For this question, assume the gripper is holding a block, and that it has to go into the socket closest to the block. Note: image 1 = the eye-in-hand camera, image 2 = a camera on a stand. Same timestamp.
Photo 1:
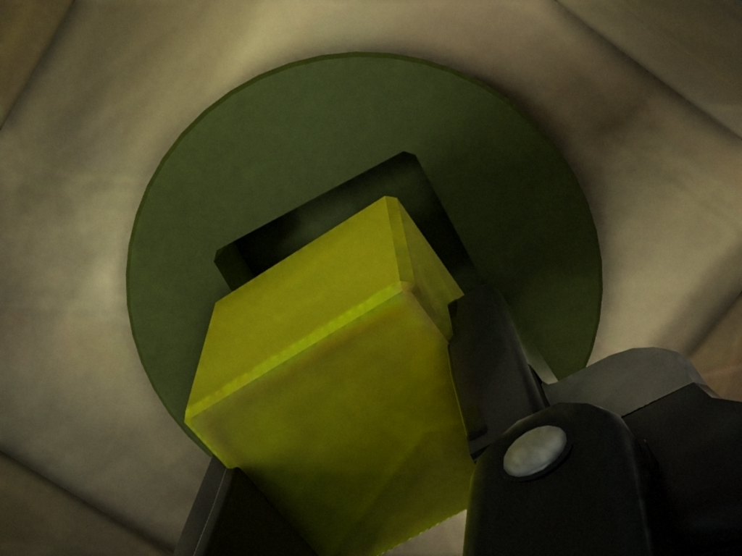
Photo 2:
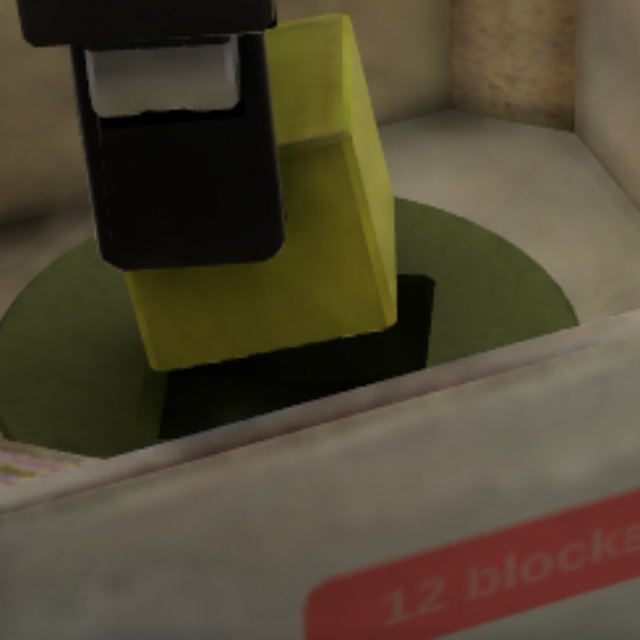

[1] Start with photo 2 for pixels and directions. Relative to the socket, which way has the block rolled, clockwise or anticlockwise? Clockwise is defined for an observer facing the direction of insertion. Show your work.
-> Across its leading end, its midline runs from [155, 309] to [396, 263]
Matched to the socket, that would run from [155, 302] to [396, 269]
So it's rolled about 5° anticlockwise
So: Anticlockwise
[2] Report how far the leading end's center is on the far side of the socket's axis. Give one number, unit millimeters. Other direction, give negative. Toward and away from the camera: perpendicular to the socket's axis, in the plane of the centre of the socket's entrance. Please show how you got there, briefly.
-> Photo 2: leading end at [275, 286], socket at [287, 354]
Photo 1: leading end at [360, 327], socket at [363, 298]
Let g be the gap along the axis, d the offset away from photo 2's camera, and s the offset to the right in photo 2
s ≈ -1.1 mm
In photo 2 it looks 8.4 mm out along the axis: 0.8 g + 0.6 d = 8.4
In photo 1 it looks -0.3 mm across the axis (right is positive): -0.79 d - 0.61 s = -0.3
Solving: g = 9.6 mm, d = 1.2 mm
So: +1.2
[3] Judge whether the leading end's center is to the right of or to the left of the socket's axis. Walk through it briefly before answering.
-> Leading end at [275, 286], socket at [287, 354]
Gap along the axis ≈ 9.6 mm
Pushed straight in, it lands at [278, 349]
Its miss has a component of 9.0 px to the left
Scale that way ≈ 8.19 px/mm
Offset = 9.0 / 8.19 = 1.1 mm
So: Left
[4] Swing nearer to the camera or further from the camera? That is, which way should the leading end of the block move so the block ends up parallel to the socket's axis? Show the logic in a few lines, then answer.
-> If it were straight, the block would be seen about 54° from end-on
It's seen about 58° from end-on
Its back end leans 58 - 54 = 4° further from the camera, so its leading end points nearer to the camera
So: Further
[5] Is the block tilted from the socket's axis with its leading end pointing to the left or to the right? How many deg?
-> Right, 11°
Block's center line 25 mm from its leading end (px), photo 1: [367, 431]
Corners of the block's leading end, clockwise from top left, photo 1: [209, 304], [392, 188], [503, 350], [331, 448]
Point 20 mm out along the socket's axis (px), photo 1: [361, 340]
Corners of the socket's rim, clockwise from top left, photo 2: [163, 268], [436, 275], [417, 445], [131, 438]
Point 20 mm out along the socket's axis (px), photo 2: [282, 221]
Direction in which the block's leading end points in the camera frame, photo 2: [0.17, 0.85, 0.50]
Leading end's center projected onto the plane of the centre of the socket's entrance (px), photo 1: [361, 308]
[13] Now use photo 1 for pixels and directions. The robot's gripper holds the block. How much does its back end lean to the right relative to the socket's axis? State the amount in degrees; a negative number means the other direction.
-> +4
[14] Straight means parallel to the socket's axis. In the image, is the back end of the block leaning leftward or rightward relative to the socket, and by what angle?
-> Rightward, 4°
